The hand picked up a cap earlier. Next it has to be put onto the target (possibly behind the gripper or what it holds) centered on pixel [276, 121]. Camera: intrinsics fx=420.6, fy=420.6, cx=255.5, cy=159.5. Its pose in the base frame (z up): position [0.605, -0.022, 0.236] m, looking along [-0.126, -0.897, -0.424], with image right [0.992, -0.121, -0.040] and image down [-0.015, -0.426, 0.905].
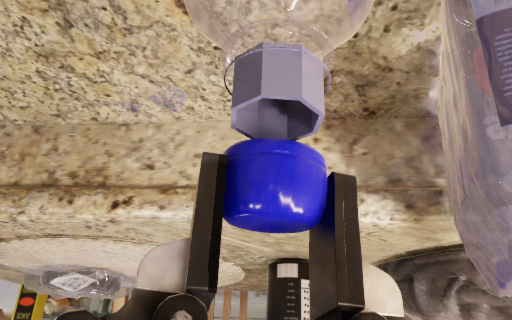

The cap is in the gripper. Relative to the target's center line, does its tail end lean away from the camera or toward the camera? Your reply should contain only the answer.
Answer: Away
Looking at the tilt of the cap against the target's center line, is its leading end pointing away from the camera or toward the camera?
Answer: Toward
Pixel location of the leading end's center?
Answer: (273, 157)
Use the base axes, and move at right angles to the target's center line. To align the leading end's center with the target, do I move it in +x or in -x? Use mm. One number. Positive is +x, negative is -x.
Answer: 1.7
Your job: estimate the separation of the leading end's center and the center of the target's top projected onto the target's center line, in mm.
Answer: 4.0 mm
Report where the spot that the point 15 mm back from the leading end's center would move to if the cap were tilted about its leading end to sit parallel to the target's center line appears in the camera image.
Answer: (272, 205)
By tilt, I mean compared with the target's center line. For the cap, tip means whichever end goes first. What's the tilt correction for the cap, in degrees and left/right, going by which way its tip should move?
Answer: 2° left
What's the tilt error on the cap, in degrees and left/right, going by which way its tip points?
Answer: 2° right
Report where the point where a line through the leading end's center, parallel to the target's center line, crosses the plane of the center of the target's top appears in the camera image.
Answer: (274, 146)
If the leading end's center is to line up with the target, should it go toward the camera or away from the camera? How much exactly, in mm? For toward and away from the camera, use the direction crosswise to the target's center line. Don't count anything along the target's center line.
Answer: Toward, 14.9 mm
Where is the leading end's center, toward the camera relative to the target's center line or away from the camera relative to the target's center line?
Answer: Away
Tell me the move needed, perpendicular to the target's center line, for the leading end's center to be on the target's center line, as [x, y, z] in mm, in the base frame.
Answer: [1.7, 14.8, 0.0]
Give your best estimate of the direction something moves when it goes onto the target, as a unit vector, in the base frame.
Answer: [0.00, 0.00, -1.00]
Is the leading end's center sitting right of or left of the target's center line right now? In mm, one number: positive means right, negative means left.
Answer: -0.4
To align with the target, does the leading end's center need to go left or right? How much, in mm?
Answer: Right, 0.4 mm
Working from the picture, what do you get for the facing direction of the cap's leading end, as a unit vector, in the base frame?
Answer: [0.04, 0.07, -1.00]
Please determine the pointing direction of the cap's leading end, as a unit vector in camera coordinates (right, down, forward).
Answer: [0.08, -0.93, 0.36]
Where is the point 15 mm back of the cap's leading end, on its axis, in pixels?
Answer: (270, 206)
